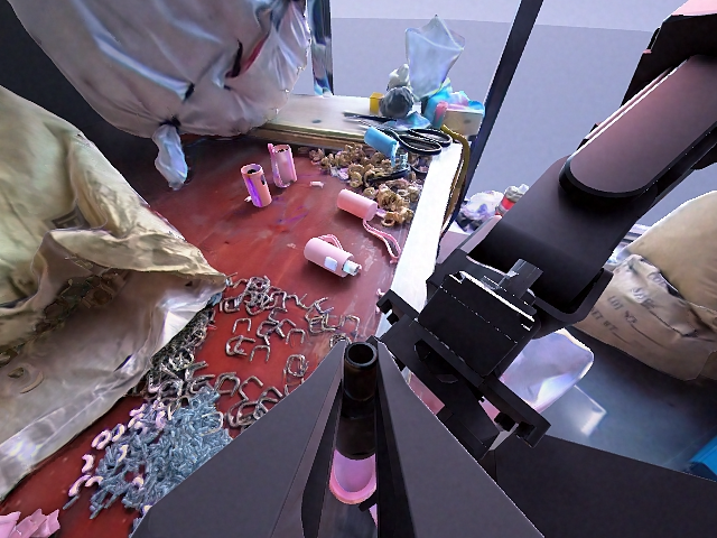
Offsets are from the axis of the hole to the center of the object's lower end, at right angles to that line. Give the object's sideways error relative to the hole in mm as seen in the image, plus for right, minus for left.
+2 mm

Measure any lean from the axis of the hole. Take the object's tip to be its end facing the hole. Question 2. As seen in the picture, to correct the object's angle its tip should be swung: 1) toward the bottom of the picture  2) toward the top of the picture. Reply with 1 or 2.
2

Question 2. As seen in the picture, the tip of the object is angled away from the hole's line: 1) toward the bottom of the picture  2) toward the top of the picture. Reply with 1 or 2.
1

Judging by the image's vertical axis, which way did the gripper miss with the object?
Up

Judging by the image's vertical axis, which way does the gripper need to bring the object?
Down
